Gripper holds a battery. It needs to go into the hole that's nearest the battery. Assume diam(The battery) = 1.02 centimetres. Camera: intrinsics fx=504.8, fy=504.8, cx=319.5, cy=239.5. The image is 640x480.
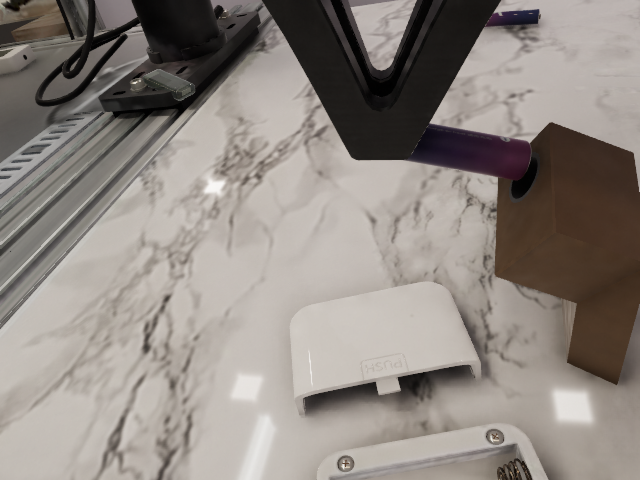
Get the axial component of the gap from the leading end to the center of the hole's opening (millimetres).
3.2
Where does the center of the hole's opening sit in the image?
(523, 177)
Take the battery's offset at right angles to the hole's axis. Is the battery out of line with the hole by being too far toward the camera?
Yes
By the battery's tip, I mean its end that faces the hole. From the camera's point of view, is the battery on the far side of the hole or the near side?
The near side
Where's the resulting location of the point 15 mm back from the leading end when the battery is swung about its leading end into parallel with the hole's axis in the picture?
(470, 141)
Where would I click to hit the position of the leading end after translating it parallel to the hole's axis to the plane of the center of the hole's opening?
(535, 165)
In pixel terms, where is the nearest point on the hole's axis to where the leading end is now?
(513, 173)
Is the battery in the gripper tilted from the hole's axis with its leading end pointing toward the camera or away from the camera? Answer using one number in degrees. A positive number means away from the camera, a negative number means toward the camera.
-2
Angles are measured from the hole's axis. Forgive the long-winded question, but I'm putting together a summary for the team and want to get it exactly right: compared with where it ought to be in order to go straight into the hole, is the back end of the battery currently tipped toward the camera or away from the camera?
Away
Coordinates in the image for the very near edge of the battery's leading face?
(531, 163)
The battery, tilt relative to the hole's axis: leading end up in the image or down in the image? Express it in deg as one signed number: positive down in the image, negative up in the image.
-9
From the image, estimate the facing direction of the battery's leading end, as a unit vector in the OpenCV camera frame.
[0.98, 0.17, 0.02]
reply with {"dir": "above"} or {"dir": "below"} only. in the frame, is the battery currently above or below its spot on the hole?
{"dir": "above"}
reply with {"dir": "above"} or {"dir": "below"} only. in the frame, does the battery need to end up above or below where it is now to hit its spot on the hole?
{"dir": "below"}
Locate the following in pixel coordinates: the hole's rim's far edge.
(515, 174)
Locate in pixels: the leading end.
(523, 161)
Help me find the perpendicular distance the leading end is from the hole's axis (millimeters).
4.8
